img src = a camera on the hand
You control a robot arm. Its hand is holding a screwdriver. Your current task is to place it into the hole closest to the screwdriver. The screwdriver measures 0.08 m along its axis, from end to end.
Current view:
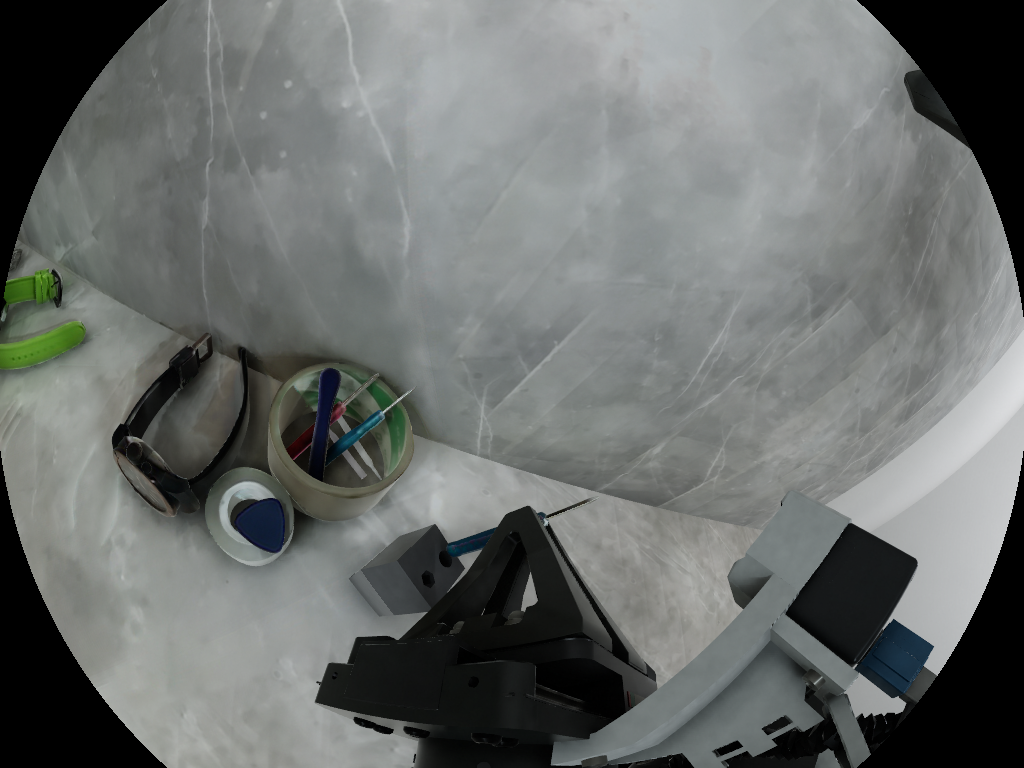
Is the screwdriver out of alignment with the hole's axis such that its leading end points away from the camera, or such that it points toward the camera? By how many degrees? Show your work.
Leading end at [449, 550]
50 mm back along its center line: [536, 521]
If it were straight, that would be at [533, 523]
The difference has a component of 3.2 px away from the camera
At about 1.03 px/mm, that's 3.2 / 1.03 = 3.1 mm
Its tail end leans asin(3.1 / 50) = 4° that way, so its leading end points toward the camera
=> Toward, 4 degrees

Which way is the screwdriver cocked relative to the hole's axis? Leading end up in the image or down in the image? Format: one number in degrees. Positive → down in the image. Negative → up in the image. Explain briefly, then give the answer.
Leading end at [449, 550]
50 mm back along its center line: [536, 521]
If it were straight, that would be at [533, 523]
The difference has a component of 1.0 px up in the image
At about 2.24 px/mm, that's 1.0 / 2.24 = 0.4 mm
Its tail end leans asin(0.4 / 50) = 0° that way
=> 0

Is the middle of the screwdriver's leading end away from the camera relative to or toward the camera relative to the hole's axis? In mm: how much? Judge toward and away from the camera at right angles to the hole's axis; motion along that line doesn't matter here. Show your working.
Leading end at [449, 550], hole at [445, 559]
Gap along the axis ≈ 1.1 mm
Pushed straight in, it lands at [447, 551]
Its miss has a component of 4.5 px away from the camera
Scale that way ≈ 1.31 px/mm
Offset = 4.5 / 1.31 = 3.4 mm
=> Away, 3.4 mm
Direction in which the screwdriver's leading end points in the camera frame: [-0.84, 0.46, 0.30]
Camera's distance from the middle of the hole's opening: 18.4 cm
